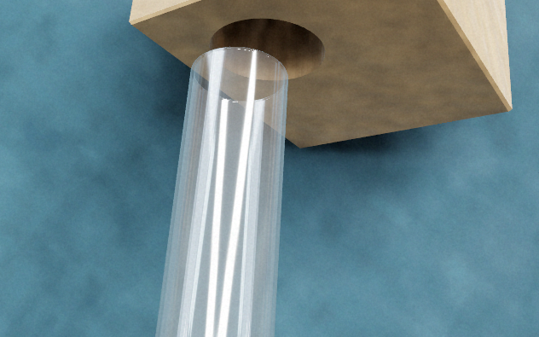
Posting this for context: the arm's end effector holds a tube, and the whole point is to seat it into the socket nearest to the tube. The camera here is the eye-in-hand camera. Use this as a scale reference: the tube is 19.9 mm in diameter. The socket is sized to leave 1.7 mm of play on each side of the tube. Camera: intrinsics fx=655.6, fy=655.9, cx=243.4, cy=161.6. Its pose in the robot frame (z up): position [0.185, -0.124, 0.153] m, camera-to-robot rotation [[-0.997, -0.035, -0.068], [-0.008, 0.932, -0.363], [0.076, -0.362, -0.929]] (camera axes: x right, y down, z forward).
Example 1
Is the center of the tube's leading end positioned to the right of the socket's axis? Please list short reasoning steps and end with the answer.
Leading end at [239, 75], socket at [267, 51]
Gap along the axis ≈ 4.0 mm
Pushed straight in, it lands at [241, 58]
Its miss has a component of 25.0 px to the left
Scale that way ≈ 4.9 px/mm
Offset = 25.0 / 4.9 = 5.1 mm
Answer: No
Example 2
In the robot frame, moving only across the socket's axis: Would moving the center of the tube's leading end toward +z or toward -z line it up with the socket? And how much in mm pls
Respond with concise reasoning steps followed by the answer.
Move to the right ≈ 5.1 mm, along [-1.00, 0.08, 0.04]
Move further from the camera ≈ -3.6 mm, along [-0.04, 0.00, -1.00]
z: 5.1 × 0.04 + -3.6 × -1.0 = 3.8 mm
Answer: 3.8 mm +z
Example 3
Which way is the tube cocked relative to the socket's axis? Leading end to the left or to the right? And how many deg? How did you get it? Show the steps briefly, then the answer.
Leading end at [239, 75]
50 mm back along its center line: [216, 320]
If it were straight, that would be at [213, 324]
The difference has a component of 3.0 px to the right
At about 5.77 px/mm, that's 3.0 / 5.77 = 0.5 mm
Its tail end leans asin(0.5 / 50) = 1° that way, so its leading end points to the left
Answer: 1° left
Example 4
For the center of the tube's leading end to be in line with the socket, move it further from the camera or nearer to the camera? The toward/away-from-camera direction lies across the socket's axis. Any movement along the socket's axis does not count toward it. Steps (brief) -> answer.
Leading end at [239, 75], socket at [267, 51]
Gap along the axis ≈ 4.0 mm
Pushed straight in, it lands at [241, 58]
Its miss has a component of 9.1 px further from the camera
Scale that way ≈ 2.55 px/mm
Offset = 9.1 / 2.55 = 3.6 mm
Answer: Nearer
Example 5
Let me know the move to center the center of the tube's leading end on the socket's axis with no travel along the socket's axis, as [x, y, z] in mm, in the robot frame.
[-4.9, 0.4, 3.8]
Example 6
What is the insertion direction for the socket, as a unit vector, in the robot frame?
[-0.08, -1.00, 0.00]
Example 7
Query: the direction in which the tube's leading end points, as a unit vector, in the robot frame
[-0.07, -0.99, -0.09]
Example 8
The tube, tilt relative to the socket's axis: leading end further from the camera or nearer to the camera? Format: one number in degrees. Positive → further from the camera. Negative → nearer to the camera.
+5
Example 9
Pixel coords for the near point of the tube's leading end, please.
[241, 46]
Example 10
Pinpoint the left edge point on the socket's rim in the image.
[209, 46]
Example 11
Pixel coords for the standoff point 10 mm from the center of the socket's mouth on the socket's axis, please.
[263, 96]
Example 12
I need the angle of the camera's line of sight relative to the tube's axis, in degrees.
56
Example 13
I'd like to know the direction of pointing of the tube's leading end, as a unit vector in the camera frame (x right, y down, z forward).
[0.07, -0.89, 0.45]
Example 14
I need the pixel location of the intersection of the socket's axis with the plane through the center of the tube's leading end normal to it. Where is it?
[265, 69]
